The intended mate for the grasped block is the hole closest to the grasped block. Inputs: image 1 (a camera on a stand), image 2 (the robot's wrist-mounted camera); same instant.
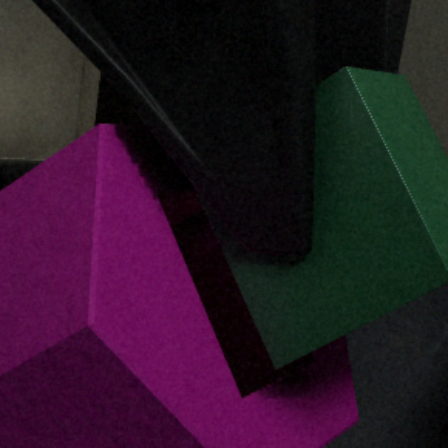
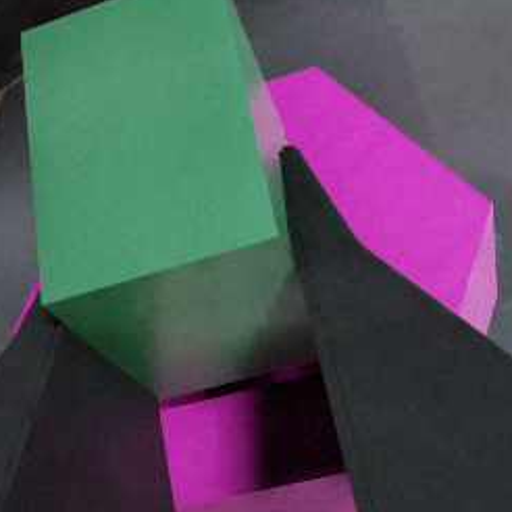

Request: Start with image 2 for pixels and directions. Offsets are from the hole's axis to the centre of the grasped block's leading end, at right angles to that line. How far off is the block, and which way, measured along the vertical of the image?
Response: 1.6 mm toward the bottom
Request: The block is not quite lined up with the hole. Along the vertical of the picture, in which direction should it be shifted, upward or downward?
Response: Upward
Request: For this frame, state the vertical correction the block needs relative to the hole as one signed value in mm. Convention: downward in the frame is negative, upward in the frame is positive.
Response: +1.6 mm
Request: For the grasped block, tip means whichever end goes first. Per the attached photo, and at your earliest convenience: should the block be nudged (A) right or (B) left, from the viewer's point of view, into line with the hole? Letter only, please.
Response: B
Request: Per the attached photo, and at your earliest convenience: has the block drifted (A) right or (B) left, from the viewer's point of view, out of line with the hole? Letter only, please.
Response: A
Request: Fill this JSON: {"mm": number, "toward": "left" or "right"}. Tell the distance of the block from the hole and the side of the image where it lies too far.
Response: {"mm": 0.6, "toward": "right"}
